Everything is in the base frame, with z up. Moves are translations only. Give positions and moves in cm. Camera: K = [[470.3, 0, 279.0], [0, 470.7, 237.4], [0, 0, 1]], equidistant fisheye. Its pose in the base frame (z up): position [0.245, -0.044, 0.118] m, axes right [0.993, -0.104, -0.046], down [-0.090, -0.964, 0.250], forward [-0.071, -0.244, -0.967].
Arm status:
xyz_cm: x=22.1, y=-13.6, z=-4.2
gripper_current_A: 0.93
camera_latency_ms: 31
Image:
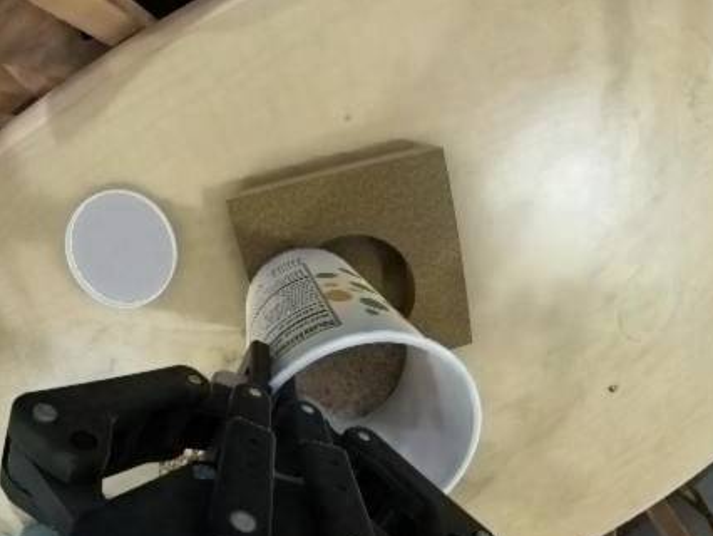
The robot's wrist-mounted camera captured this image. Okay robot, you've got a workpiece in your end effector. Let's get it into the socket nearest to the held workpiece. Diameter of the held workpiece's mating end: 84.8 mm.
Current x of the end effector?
22.1
